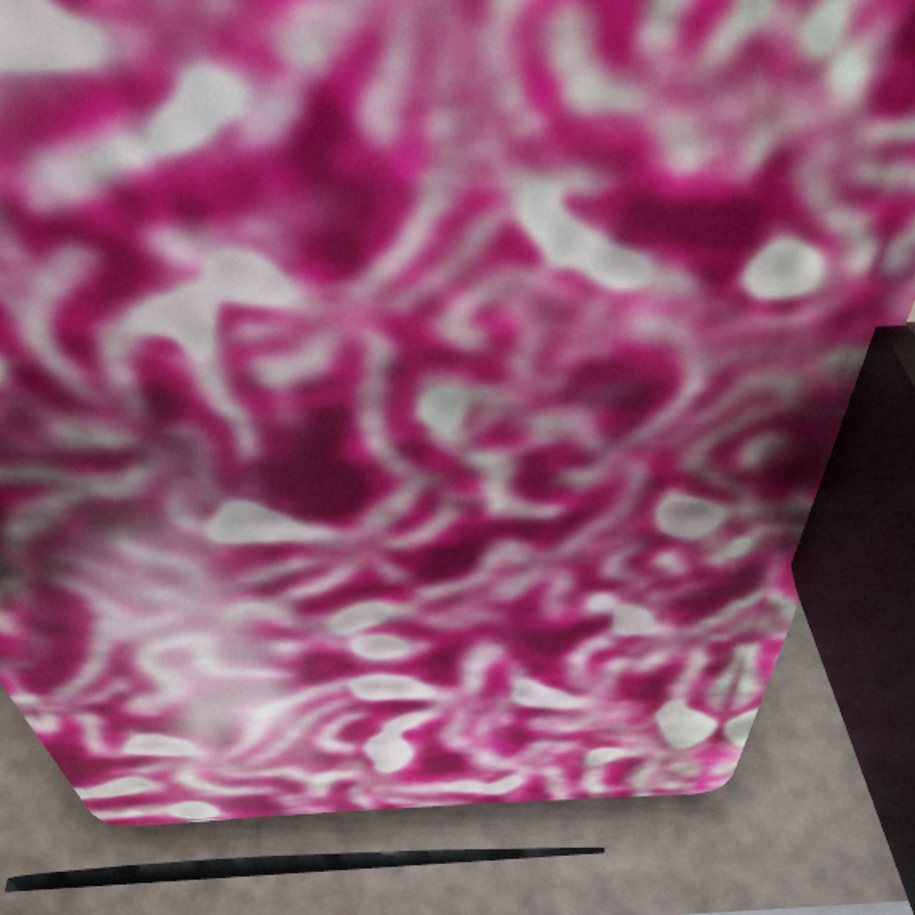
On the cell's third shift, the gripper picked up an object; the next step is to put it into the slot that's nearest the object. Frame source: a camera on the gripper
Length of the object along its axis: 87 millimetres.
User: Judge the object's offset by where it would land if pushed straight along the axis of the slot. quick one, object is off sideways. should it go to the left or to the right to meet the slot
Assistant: to the left
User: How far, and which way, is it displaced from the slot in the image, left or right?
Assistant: 11.0 mm right
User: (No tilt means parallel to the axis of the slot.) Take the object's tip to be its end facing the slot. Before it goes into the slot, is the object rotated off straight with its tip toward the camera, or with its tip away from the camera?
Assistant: It's rotated with its tip toward the camera.
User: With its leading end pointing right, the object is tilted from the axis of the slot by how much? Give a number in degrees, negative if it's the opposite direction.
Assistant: +1
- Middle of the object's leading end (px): (419, 807)
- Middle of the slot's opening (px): (312, 862)
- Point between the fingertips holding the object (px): (378, 496)
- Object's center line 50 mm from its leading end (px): (379, 421)
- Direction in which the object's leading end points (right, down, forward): [-0.02, 0.66, 0.75]
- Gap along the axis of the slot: 10.4 mm
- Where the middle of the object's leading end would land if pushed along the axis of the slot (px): (422, 848)
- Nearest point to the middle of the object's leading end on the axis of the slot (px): (301, 821)
